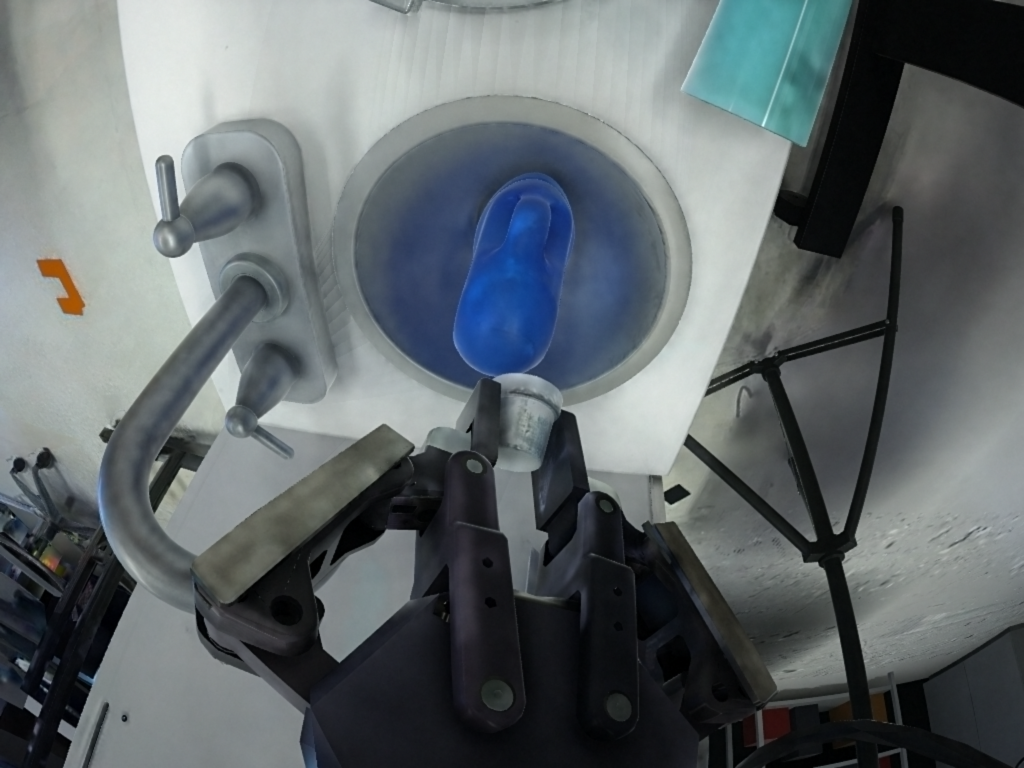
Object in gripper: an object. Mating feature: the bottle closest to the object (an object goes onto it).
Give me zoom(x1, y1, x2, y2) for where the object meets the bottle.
zoom(400, 290, 610, 500)
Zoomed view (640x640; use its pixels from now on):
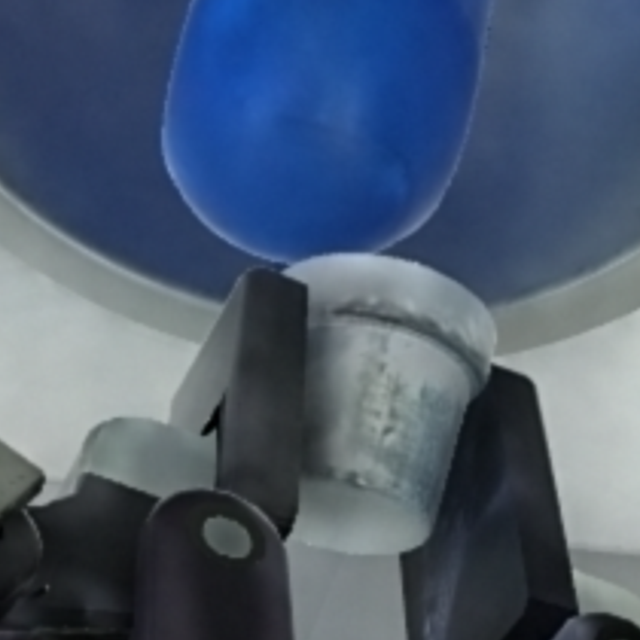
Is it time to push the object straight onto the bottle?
No. Tilt the object's back end 2.9° right and 15.7° to the near side, pivoting on its leading end. Move the object 11.1 mm left. Then slide it straight on.
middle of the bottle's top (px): [306, 179]
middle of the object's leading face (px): [381, 317]
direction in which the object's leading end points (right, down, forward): [0.19, -0.83, 0.53]
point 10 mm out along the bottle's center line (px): [295, 232]
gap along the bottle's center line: 22.1 mm
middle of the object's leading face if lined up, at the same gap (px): [281, 303]
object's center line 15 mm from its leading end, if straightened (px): [368, 417]
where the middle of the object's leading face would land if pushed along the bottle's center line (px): [397, 192]
